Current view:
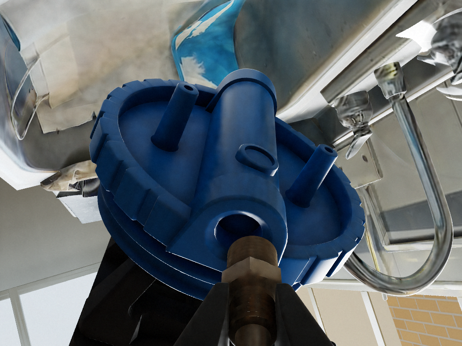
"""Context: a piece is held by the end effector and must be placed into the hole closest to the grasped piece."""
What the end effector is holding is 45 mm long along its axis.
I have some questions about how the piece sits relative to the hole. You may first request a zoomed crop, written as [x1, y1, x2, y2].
[140, 146, 340, 346]
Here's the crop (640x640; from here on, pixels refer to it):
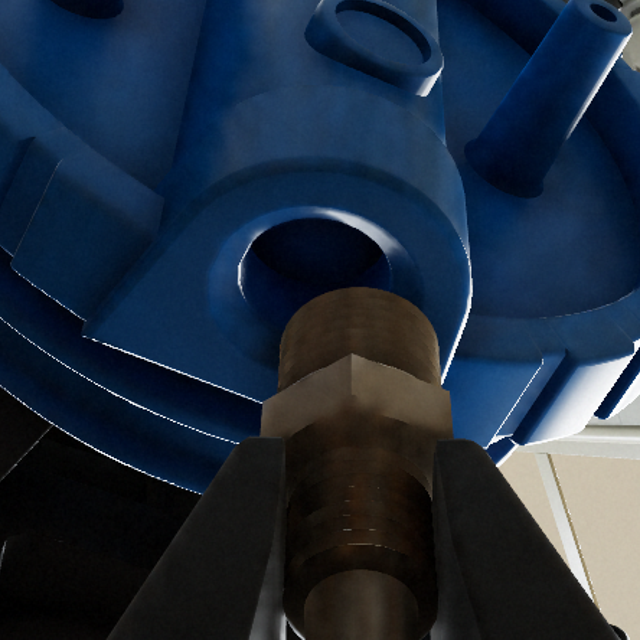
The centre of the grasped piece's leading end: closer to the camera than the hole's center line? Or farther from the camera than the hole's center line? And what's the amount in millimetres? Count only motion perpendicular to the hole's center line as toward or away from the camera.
0.2 mm closer
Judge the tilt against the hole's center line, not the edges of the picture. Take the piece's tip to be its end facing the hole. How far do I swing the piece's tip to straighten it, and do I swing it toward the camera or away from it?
2.6°, toward the camera
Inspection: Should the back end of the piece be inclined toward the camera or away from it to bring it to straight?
The back end should be inclined 2.6° away from the camera.
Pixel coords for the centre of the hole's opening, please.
(314,294)
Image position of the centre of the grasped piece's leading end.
(359,347)
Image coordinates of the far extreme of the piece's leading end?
(356,409)
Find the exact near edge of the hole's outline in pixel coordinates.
(316,214)
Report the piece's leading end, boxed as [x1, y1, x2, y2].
[280, 282, 438, 409]
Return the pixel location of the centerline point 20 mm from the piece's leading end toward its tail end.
(360,514)
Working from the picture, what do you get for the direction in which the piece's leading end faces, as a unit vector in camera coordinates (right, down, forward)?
[0.03, -0.47, 0.88]
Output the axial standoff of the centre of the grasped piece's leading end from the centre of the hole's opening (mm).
7.2
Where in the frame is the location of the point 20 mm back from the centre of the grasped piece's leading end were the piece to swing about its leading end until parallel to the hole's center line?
(356,524)
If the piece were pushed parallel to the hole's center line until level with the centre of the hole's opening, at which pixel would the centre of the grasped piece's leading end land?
(360,294)
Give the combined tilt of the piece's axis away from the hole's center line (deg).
2.7
